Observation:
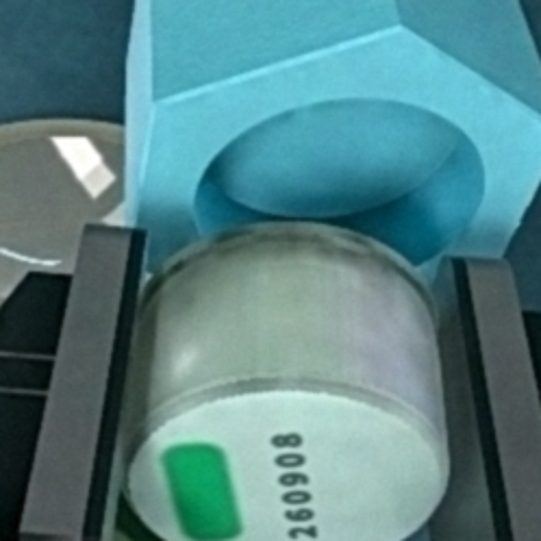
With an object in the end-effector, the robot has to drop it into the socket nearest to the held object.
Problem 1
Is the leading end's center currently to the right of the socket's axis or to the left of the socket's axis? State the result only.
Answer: Left
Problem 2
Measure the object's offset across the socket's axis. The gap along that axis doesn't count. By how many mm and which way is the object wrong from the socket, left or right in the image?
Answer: 8 mm left
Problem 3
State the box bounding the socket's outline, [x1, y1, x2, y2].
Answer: [194, 98, 485, 289]
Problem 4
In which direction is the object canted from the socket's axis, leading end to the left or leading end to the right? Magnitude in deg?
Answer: 5 degrees right
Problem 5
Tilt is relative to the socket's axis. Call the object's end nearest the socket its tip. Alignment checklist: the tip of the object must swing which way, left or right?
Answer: left
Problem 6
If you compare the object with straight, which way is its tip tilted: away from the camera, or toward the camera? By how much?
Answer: Away from the camera, 7 degrees
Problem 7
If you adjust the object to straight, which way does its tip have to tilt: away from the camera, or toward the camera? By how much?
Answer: Toward the camera, 7 degrees
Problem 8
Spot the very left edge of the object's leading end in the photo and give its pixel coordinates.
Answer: x=137, y=338
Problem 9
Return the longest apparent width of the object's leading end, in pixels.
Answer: 303
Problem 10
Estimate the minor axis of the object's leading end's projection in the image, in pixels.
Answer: 200
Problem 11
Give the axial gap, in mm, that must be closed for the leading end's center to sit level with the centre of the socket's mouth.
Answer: 16 mm
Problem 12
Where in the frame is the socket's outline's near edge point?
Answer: x=330, y=100
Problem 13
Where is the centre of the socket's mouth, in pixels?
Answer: x=340, y=201
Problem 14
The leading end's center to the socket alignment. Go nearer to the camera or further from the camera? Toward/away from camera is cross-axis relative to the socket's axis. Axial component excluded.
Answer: Nearer
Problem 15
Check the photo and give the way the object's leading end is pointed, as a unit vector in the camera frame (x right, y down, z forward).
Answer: [-0.02, -0.60, 0.80]
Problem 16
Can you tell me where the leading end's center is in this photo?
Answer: x=287, y=327
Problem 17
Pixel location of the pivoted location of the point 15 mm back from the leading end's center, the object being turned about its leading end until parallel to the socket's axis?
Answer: x=300, y=451
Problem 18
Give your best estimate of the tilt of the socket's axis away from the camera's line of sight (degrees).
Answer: 51
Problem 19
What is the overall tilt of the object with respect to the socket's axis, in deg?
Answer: 9
